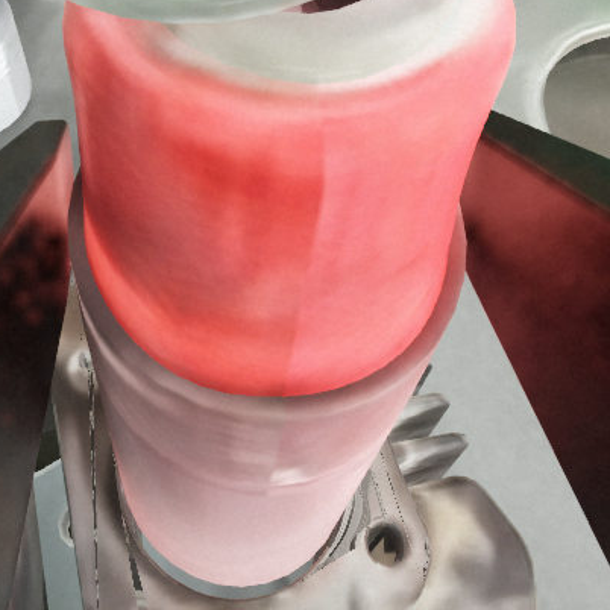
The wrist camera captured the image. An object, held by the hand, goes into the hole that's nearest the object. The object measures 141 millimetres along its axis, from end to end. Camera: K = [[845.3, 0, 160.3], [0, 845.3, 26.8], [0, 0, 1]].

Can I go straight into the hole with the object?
Yes. It's lined up and straight, so slide it straight in.
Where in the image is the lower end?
(232, 452)
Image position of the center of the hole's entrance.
(231, 463)
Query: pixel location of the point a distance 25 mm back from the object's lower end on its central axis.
(238, 410)
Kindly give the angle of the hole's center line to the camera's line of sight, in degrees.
13.0°
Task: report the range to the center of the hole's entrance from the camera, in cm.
20.2 cm
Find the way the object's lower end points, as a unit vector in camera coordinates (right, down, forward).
[0.02, 0.67, 0.74]
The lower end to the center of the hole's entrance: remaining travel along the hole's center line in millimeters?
Unclear from nearly end-on: probably 0 to 15 mm. A look from the side would help.
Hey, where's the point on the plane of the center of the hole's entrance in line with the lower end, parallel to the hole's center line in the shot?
(232, 463)
